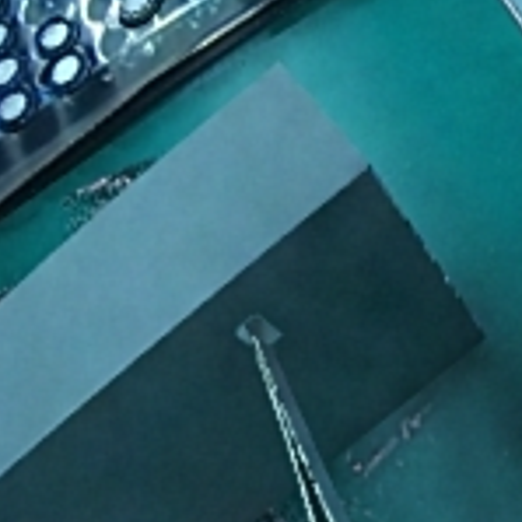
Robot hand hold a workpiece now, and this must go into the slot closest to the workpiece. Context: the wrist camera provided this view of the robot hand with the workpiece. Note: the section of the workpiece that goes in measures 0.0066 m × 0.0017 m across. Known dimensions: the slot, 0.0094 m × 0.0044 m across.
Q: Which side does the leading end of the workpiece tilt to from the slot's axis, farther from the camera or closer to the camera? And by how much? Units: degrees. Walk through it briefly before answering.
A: If it were straight, the workpiece would be seen about 59° from end-on
It's seen about 62° from end-on
Its back end leans 62 - 59 = 3° farther from the camera, so its leading end points closer to the camera
=> Closer, 3 degrees
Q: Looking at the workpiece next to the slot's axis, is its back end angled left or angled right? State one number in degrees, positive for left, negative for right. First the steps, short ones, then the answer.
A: Leading end at (260, 343)
20 mm back along its center line: (303, 455)
If it were straight, that would be at (326, 440)
The difference has a component of 27.6 px left
At about 6.77 px/mm, that's 27.6 / 6.77 = 4.1 mm
Its back end leans asin(4.1 / 20) = 12° that way, so its leading end points right
=> 12
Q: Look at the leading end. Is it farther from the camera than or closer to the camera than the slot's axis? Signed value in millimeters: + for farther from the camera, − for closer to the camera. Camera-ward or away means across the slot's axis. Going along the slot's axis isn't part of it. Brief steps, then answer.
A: Leading end at (260, 343), slot at (258, 333)
Gap along the axis ≈ 4.9 mm
Pushed straight in, it lands at (246, 321)
Its miss has a component of 16.3 px closer to the camera
Scale that way ≈ 3.27 px/mm
Offset = 16.3 / 3.27 = 5.0 mm
=> -5.0
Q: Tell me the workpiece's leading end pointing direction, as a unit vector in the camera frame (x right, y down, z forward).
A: [-0.36, -0.80, 0.47]
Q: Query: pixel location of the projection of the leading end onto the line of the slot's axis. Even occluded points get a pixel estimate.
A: (272, 354)
